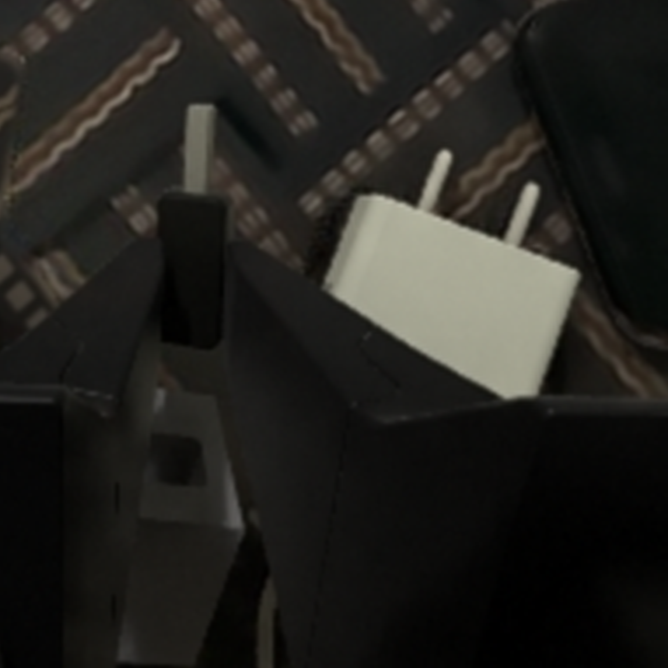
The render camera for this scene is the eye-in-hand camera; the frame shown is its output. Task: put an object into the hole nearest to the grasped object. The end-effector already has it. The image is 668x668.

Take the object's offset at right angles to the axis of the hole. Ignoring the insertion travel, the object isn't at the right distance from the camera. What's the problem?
It's too far from the camera.
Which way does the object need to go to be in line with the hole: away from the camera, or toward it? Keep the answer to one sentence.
It needs to go toward the camera.
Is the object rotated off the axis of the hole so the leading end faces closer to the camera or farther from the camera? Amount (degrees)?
closer, 10.7°
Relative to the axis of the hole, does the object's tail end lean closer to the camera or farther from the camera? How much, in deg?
farther, 10.7°
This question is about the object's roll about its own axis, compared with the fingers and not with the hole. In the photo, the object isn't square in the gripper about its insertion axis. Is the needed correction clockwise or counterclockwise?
Counterclockwise
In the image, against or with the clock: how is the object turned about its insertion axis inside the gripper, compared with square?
with the clock
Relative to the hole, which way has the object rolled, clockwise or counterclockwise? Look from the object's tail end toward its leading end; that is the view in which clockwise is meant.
clockwise
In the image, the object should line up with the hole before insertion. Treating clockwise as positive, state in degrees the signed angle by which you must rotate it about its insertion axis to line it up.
-25.3°
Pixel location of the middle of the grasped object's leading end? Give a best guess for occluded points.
(189, 340)
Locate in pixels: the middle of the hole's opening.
(160, 457)
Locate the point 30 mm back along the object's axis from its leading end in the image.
(198, 152)
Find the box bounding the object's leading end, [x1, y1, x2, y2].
[149, 327, 227, 354]
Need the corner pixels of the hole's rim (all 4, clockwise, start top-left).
(115, 427), (200, 437), (209, 488), (116, 478)
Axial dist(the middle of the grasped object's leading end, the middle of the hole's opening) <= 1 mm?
no
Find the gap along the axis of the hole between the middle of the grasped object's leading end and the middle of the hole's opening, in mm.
16.8 mm
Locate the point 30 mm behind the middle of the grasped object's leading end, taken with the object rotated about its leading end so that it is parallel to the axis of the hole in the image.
(240, 169)
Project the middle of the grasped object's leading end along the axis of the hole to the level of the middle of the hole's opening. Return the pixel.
(164, 422)
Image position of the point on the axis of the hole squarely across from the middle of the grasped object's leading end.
(186, 371)
